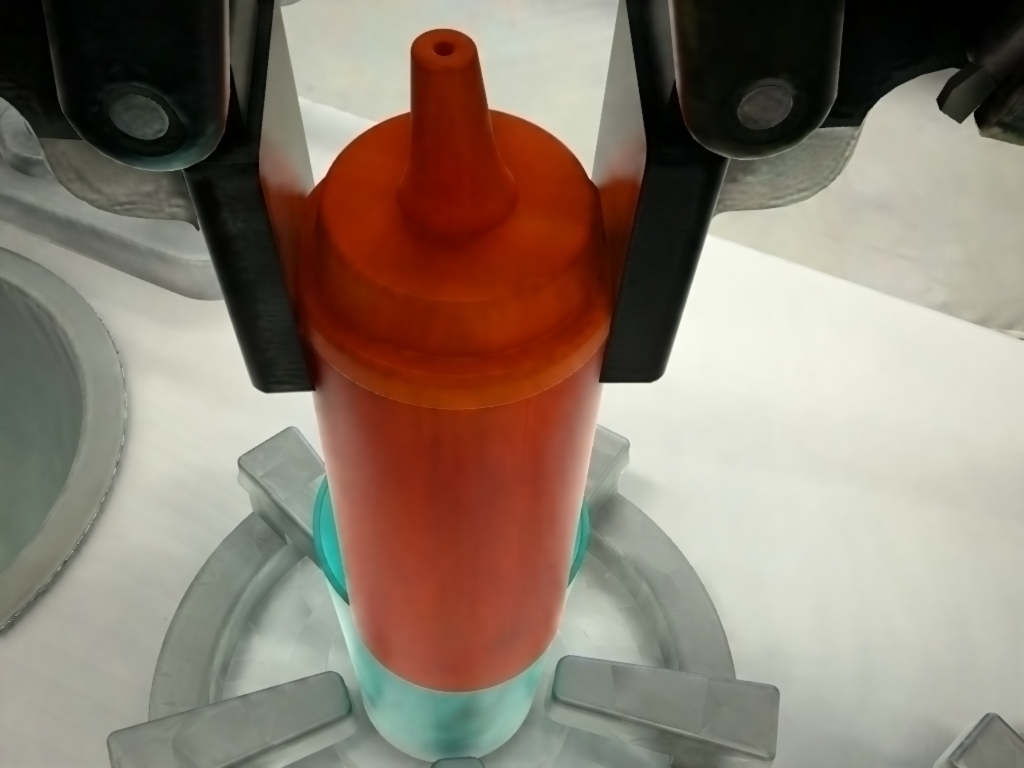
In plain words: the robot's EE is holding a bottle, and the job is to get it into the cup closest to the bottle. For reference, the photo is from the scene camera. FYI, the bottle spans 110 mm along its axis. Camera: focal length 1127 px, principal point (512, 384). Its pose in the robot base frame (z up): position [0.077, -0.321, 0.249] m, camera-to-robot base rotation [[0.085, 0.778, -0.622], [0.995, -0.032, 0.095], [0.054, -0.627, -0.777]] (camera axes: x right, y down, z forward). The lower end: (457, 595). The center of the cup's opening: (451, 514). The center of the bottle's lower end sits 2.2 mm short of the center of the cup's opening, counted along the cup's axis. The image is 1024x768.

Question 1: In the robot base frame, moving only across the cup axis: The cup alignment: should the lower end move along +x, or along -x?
-x
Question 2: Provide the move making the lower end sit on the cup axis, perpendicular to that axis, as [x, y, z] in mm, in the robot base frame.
[-16.9, -0.1, 0.0]
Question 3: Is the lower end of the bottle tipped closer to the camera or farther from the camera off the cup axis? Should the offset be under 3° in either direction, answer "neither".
neither
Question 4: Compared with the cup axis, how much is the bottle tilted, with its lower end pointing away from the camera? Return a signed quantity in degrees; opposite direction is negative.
0
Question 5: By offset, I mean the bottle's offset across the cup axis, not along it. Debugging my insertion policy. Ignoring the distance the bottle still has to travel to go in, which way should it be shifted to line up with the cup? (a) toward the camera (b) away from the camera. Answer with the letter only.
b
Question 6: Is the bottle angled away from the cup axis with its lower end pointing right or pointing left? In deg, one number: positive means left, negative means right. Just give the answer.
1
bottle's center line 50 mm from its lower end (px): (467, 413)
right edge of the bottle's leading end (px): (562, 597)
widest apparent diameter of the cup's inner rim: 260 px
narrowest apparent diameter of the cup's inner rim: 222 px
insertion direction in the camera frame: [-0.05, 0.63, 0.78]
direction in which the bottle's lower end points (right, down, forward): [-0.06, 0.62, 0.78]
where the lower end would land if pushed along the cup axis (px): (457, 601)
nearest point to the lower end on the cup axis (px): (451, 508)
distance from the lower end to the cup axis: 17 mm
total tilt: 1°
